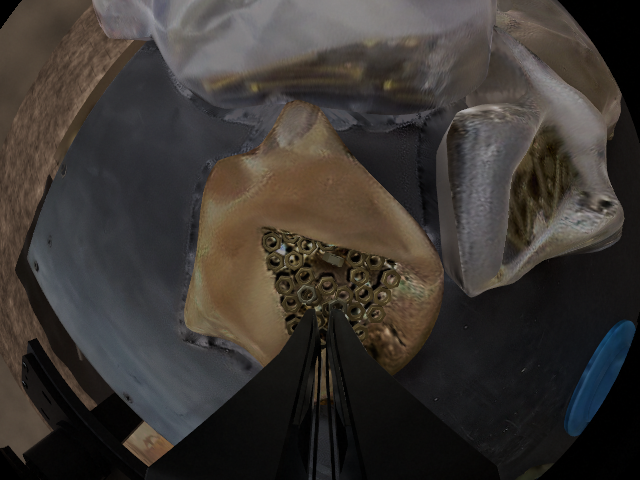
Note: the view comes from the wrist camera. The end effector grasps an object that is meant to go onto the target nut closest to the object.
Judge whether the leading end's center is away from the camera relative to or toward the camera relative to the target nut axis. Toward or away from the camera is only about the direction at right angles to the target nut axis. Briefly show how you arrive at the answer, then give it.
Leading end at (322, 336), target nut at (315, 321)
Gap along the axis ≈ 12.2 mm
Pushed straight on, it lands at (322, 326)
Its miss has a component of 4.4 px away from the camera
Scale that way ≈ 2.06 px/mm
Offset = 4.4 / 2.06 = 2.1 mm
Answer: away
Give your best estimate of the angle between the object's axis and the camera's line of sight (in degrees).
15
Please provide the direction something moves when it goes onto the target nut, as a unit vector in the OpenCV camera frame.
[0.02, -0.03, 1.00]
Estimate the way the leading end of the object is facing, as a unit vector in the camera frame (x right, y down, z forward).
[0.01, 0.10, 0.99]
